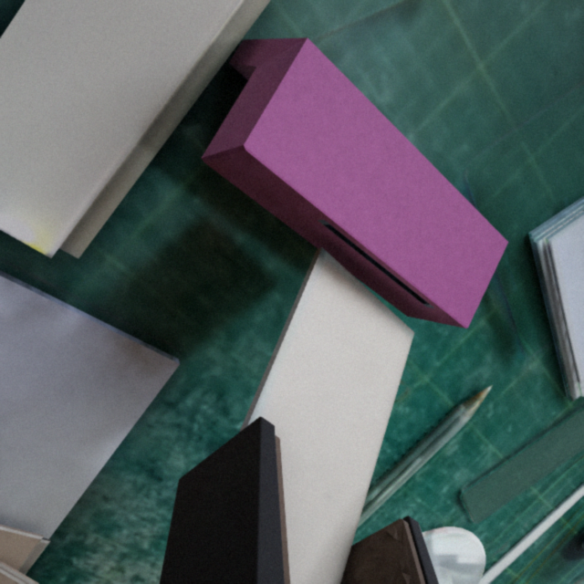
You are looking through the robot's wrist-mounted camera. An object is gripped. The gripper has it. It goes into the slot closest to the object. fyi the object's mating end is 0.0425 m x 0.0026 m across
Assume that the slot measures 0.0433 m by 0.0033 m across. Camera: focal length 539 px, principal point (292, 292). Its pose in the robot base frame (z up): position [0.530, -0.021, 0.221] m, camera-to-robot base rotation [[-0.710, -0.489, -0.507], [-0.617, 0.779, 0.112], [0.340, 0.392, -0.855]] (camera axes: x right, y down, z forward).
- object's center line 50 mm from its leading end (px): (313, 447)
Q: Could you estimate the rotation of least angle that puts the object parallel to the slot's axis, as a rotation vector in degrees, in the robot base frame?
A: [-20, -2, 6]
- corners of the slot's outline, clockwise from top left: (323, 224), (330, 224), (430, 305), (422, 303)
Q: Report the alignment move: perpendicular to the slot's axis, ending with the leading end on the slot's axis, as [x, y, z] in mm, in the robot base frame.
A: [7.1, -2.9, 8.3]
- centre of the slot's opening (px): (380, 267)
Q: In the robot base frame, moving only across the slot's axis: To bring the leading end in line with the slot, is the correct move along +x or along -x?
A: +x
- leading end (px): (368, 291)
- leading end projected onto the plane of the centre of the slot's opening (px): (375, 277)
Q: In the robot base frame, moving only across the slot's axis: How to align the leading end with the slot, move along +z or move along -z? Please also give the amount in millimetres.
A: +z, 8.3 mm
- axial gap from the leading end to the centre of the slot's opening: 4.9 mm
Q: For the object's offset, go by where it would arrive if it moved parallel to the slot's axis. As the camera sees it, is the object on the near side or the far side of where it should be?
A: the far side
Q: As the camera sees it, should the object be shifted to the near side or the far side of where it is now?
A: the near side
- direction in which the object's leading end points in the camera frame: [0.35, -0.79, 0.50]
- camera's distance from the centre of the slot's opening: 15.3 cm
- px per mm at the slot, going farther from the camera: 1.0
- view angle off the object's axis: 57°
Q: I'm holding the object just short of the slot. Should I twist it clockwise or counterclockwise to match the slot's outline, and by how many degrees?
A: Clockwise, 3 degrees.
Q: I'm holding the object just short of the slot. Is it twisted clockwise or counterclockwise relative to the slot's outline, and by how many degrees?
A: Counterclockwise, 3 degrees.
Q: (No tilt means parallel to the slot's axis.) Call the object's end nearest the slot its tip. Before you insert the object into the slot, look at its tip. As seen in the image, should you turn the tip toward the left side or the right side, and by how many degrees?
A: The right side, 7 degrees
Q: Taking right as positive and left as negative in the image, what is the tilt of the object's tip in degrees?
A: -7°
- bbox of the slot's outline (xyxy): [323, 224, 430, 305]
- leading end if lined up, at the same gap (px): (372, 282)
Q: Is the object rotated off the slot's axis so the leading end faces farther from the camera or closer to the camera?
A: farther
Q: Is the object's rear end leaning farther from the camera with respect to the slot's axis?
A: no
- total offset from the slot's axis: 11.3 mm
